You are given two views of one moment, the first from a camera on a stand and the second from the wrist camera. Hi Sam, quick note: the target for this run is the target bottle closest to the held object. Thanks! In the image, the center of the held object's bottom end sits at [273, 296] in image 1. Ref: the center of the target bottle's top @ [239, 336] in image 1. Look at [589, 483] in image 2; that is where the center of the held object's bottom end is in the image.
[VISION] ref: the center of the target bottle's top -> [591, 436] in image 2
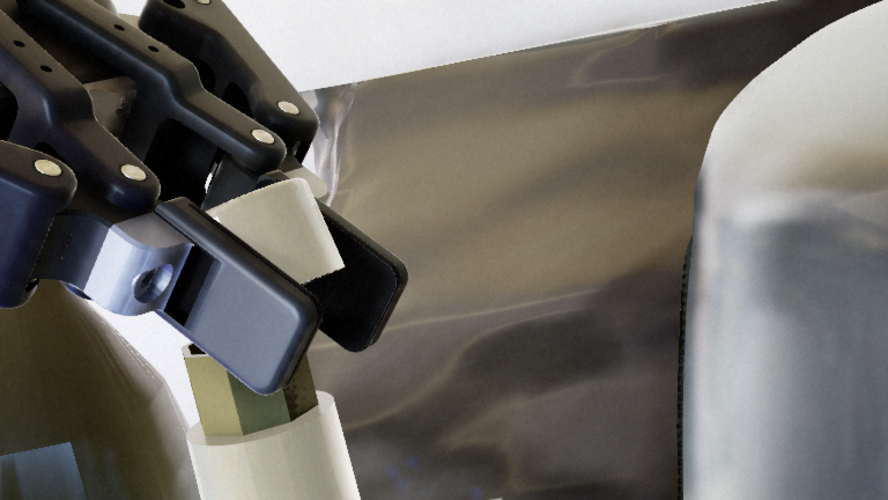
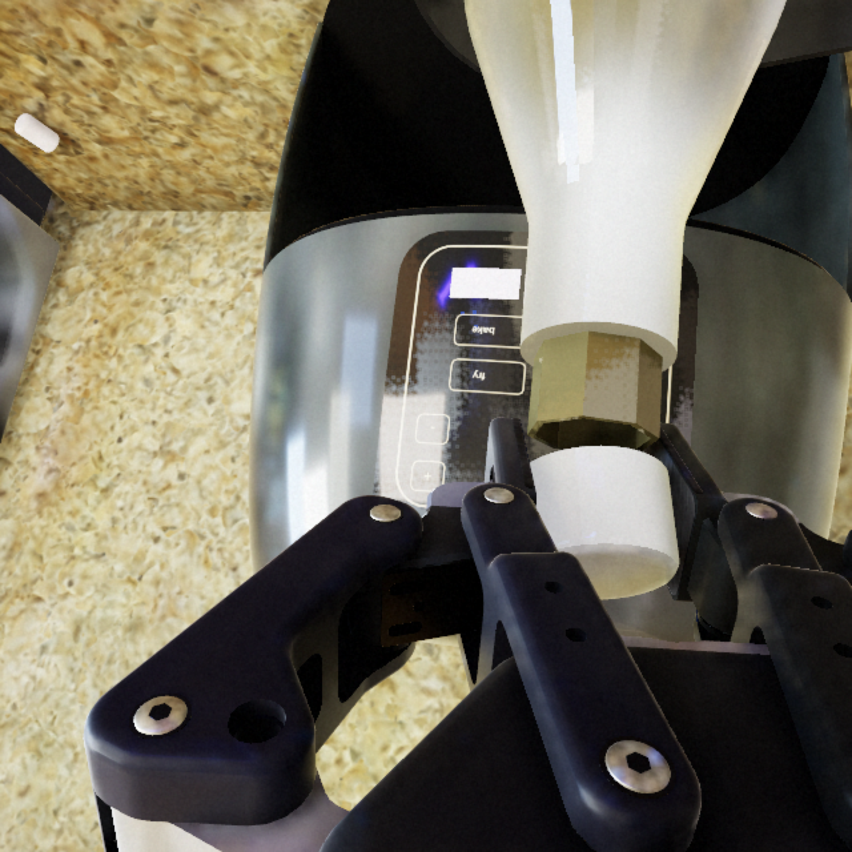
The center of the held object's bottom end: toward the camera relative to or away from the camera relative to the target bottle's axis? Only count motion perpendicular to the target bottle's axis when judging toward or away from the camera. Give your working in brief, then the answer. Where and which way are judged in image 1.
Image 1: leading end at [273, 296], target bottle at [239, 336]
Image 2: leading end at [589, 483], target bottle at [591, 436]
Let g be the gap along the axis, d the offset away from image 1's camera, and s the offset to the right in image 1
s ≈ 8.6 mm
In image 1 it looks 6.0 mm out along the axis: 0.97 g + 0.22 d = 6.0
In image 2 it looks 0.3 mm across the axis (right is positive): 0.9 d + 0.44 s = 0.3
Solving: g = 7.1 mm, d = -3.9 mm
Final answer: toward
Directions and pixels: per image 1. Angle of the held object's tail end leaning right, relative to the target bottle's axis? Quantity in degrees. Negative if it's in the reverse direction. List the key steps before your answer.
Leading end at [273, 296]
10 mm back along its center line: [254, 250]
If it were straight, that would be at [261, 248]
The difference has a component of 7.6 px left
At about 5.07 px/mm, that's 7.6 / 5.07 = 1.5 mm
Its tail end leans asin(1.5 / 10) = 9° that way, so its leading end points right
Final answer: -9
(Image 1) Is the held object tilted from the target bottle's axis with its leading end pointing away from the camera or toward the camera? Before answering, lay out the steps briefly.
If it were straight, the held object would be seen about 78° from end-on
It's seen about 91° from end-on
Its tail end leans 91 - 78 = 13° away from the camera, so its leading end points toward the camera
Final answer: toward
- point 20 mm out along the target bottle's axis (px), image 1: [214, 241]
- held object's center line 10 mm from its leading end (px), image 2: [593, 528]
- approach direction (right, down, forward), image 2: [0.13, -0.95, 0.29]
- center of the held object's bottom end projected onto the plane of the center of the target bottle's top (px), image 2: [592, 449]
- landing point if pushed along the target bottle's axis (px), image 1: [282, 330]
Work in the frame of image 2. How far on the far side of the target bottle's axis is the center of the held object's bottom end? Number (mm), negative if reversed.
9.4
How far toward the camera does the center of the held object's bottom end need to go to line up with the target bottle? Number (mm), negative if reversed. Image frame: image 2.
9.4
